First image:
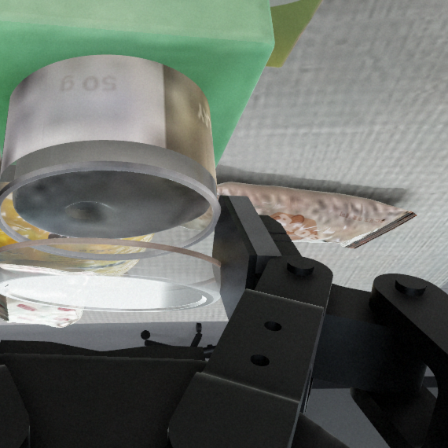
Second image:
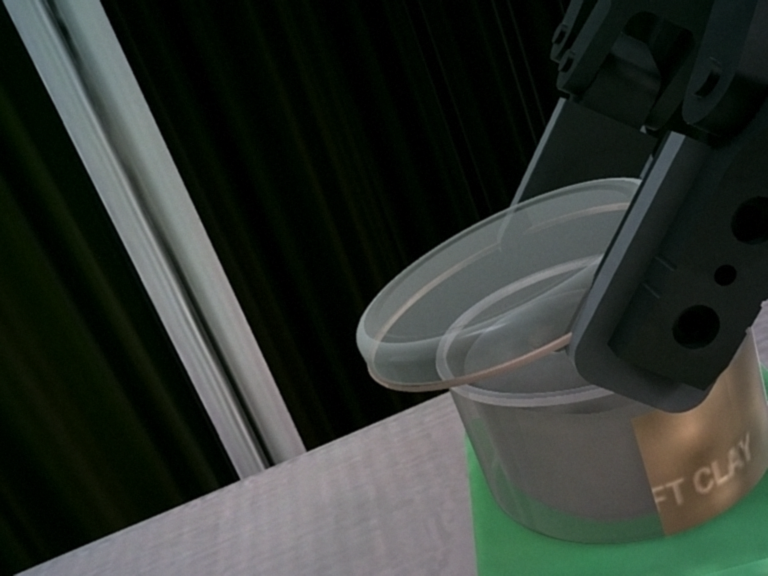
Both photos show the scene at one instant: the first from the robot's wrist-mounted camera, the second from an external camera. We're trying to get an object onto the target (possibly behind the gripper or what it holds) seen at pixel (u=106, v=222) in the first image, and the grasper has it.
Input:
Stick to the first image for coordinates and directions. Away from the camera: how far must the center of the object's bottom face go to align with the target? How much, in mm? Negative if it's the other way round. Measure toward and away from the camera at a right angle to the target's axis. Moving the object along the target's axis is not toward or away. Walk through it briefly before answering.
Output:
The first image: leading end at (106, 267), target at (106, 222)
The second image: leading end at (515, 291), target at (579, 312)
Let g be the gap along the axis, d the offset away from the first image's camera, and s the offset to the right in the first image
s ≈ 0.1 mm
In the first image it looks 12.0 mm out along the axis: 0.91 g + 0.4 d = 12.0
In the second image it looks -10.2 mm across the axis (right is positive): -0.99 d + 0.16 s = -10.2
Solving: g = 8.7 mm, d = 10.3 mm
Answer: -10.3
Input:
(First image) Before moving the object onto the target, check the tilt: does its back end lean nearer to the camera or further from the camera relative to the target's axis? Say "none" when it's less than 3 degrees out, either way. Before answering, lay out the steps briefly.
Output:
If it were straight, the object would be seen about 70° from end-on
It's seen about 78° from end-on
Its back end leans 78 - 70 = 8° further from the camera, so its leading end points nearer to the camera
Answer: Further
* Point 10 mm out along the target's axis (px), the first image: (106, 258)
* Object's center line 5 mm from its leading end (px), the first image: (105, 285)
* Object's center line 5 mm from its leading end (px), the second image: (504, 269)
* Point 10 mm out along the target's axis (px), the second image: (565, 266)
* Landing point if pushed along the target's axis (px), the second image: (528, 330)
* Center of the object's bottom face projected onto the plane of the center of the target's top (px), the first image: (106, 237)
